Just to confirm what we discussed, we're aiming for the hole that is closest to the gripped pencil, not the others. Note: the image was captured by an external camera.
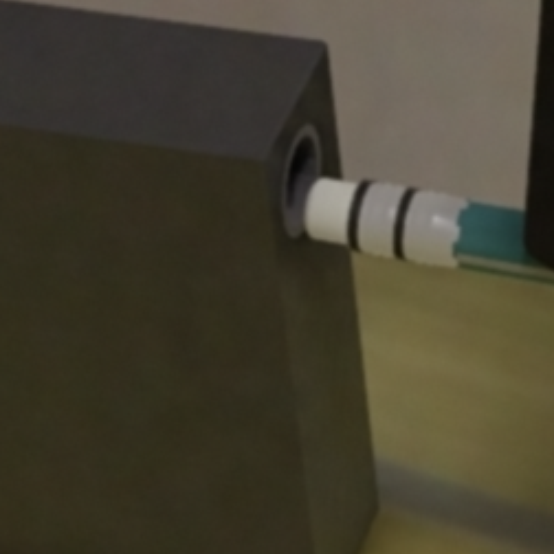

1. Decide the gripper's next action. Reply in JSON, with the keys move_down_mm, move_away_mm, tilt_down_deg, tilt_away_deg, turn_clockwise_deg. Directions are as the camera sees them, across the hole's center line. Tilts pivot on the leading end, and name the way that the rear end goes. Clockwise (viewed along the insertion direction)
{"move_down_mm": -2.6, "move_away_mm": 4.3, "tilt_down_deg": -2, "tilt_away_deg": -2, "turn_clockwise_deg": 0}

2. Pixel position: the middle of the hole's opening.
(301, 181)

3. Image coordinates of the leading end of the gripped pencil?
(312, 207)

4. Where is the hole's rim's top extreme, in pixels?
(308, 134)

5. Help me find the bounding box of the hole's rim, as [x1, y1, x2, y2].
[286, 134, 316, 227]

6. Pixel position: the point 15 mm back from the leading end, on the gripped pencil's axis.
(444, 230)

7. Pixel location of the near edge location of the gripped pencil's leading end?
(304, 206)

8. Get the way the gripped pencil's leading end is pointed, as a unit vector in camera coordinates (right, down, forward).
[-0.96, -0.18, 0.21]

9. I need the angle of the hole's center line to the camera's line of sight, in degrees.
72°

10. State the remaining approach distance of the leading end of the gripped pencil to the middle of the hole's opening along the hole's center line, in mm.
3.0 mm

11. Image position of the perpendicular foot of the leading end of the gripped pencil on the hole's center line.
(327, 184)

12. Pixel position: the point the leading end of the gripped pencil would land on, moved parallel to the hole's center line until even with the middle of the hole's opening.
(286, 203)

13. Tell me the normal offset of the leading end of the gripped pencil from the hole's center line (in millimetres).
5.0 mm
